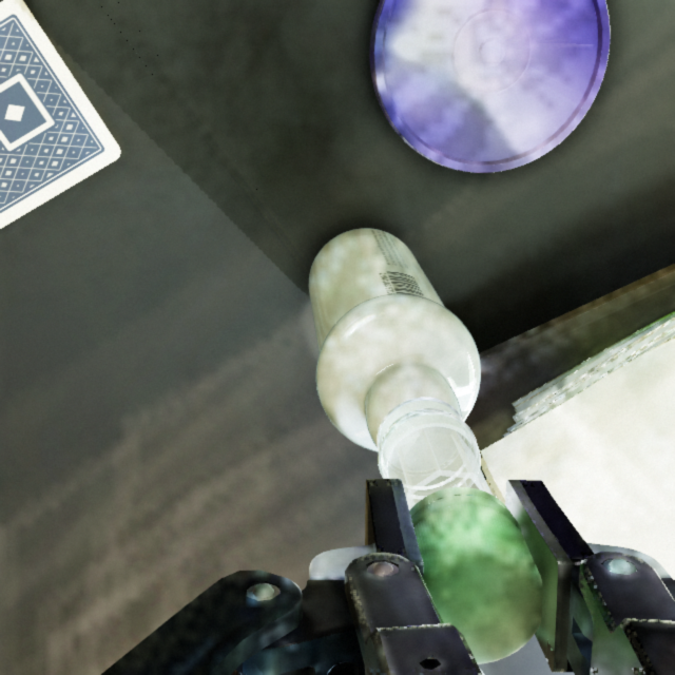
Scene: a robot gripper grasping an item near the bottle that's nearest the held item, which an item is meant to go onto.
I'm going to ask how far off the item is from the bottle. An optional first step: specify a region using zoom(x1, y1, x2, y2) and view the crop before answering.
zoom(330, 380, 590, 640)
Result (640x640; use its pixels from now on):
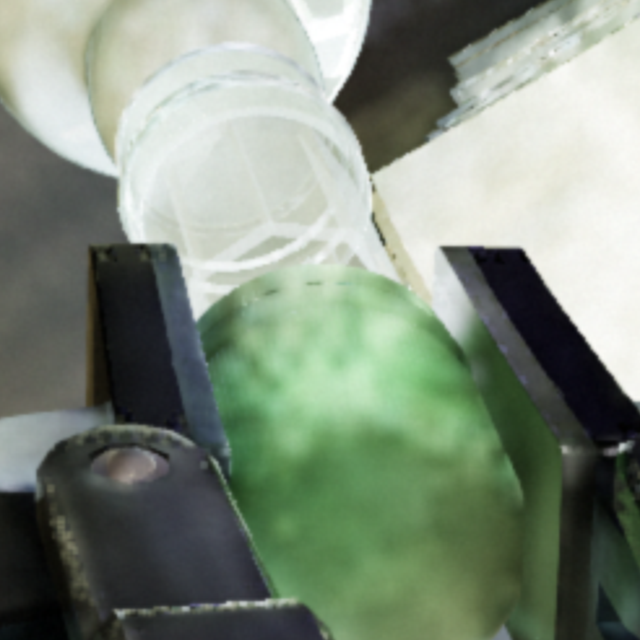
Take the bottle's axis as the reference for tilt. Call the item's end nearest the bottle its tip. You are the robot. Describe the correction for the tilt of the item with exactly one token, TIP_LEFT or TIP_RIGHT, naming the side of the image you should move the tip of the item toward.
TIP_LEFT
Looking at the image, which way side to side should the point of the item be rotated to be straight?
Left
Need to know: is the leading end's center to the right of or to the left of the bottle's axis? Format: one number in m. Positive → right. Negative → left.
0.000
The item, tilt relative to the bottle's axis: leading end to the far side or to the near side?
Far side
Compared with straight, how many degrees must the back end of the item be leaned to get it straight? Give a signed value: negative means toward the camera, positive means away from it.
+6°
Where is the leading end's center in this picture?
x=313, y=395
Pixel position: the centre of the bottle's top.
x=289, y=318
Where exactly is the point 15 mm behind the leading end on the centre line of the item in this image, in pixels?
x=346, y=501
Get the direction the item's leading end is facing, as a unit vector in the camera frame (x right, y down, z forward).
[-0.02, -0.30, 0.95]
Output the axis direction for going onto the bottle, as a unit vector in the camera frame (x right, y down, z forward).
[-0.09, -0.38, 0.92]
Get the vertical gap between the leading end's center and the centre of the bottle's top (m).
0.011
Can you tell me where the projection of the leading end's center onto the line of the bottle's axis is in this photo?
x=317, y=393
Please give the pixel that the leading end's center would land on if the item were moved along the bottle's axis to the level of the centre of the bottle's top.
x=286, y=319
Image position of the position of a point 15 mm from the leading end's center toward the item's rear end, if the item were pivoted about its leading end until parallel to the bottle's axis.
x=357, y=515
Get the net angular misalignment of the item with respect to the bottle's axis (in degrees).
6
